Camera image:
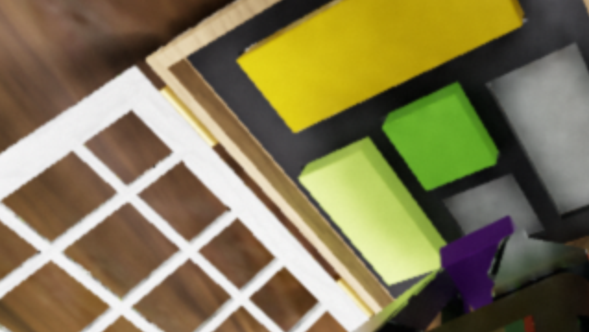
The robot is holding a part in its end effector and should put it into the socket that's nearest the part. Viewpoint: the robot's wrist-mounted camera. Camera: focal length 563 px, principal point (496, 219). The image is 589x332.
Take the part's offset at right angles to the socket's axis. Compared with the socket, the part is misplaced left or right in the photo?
Right
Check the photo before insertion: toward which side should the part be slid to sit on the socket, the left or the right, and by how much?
The left, 1.3 mm
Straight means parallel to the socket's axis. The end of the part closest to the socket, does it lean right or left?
It leans left.
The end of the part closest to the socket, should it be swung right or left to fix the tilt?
It should be swung right.
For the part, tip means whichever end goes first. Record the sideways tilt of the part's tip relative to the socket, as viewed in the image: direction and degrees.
Left, 11°
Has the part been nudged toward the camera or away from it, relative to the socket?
Away from it
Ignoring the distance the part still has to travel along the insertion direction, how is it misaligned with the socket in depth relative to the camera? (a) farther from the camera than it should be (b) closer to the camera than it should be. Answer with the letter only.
a
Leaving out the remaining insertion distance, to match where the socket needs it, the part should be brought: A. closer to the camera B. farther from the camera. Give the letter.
A
